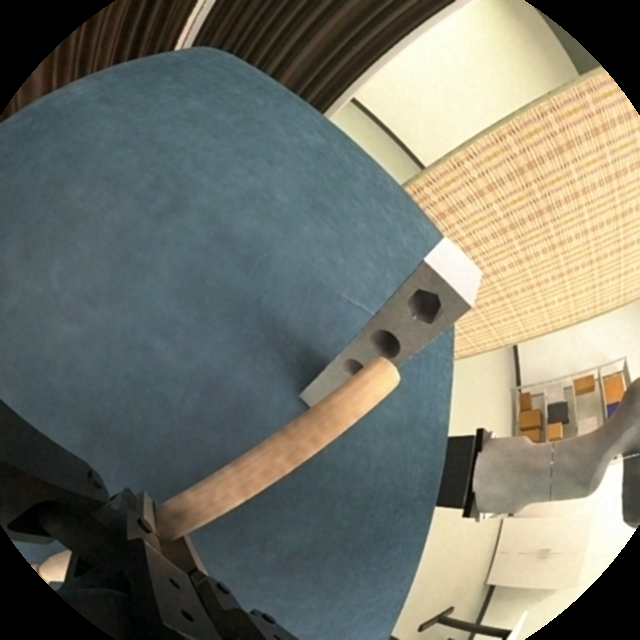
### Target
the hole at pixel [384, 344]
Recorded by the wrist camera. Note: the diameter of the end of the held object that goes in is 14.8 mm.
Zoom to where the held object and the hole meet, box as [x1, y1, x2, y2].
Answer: [310, 260, 510, 460]
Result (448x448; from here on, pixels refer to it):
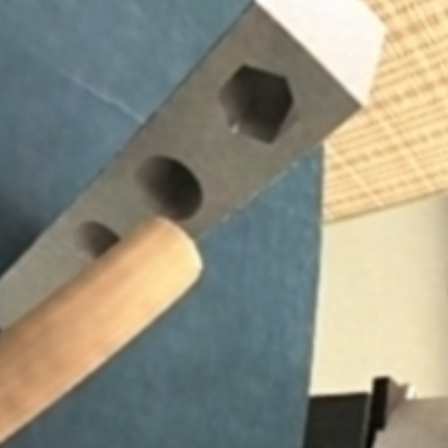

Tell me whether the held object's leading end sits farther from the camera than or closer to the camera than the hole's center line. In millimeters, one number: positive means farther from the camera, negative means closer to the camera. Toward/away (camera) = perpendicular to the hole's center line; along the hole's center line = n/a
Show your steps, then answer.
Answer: Leading end at [177, 244], hole at [167, 188]
Gap along the axis ≈ 21.0 mm
Pushed straight in, it lands at [218, 184]
Its miss has a component of 34.3 px closer to the camera
Scale that way ≈ 3.47 px/mm
Offset = 34.3 / 3.47 = 9.9 mm
Answer: -9.9

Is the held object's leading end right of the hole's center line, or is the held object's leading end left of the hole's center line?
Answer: right

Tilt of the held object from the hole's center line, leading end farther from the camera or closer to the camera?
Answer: closer

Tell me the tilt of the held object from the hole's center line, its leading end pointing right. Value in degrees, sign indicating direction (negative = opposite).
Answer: 12

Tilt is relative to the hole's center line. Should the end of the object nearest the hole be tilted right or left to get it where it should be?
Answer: left

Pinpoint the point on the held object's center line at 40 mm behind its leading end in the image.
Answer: [5, 383]

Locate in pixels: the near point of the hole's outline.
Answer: [184, 164]

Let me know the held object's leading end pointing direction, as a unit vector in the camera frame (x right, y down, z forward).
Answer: [0.78, -0.52, 0.34]

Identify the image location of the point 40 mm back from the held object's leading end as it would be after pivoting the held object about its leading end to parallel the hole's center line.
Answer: [55, 405]
